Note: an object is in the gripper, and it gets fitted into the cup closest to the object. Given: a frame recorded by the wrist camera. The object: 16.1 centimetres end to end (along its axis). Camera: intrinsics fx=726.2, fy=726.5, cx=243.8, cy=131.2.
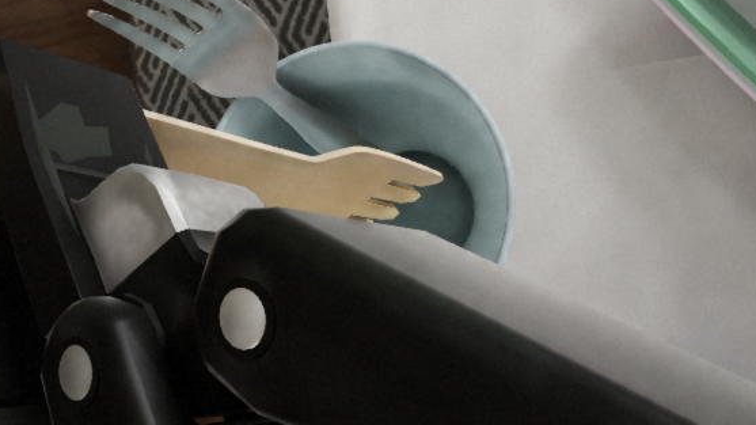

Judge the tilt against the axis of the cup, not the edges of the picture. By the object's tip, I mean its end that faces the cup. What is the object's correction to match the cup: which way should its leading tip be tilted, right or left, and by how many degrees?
Left, 18 degrees
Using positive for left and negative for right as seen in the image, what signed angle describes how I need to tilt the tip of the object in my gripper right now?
18°
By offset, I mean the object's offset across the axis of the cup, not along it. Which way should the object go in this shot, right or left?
It should go left.
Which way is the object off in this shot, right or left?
It's off to the right.
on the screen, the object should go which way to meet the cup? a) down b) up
b
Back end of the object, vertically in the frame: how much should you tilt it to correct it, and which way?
4°, down
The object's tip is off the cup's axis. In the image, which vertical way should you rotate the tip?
Up
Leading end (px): (405, 205)
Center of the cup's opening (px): (344, 197)
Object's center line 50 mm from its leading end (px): (295, 183)
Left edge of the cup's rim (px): (204, 199)
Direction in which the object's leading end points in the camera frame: [0.63, 0.17, 0.76]
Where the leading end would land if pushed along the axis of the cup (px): (408, 206)
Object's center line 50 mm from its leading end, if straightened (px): (364, 198)
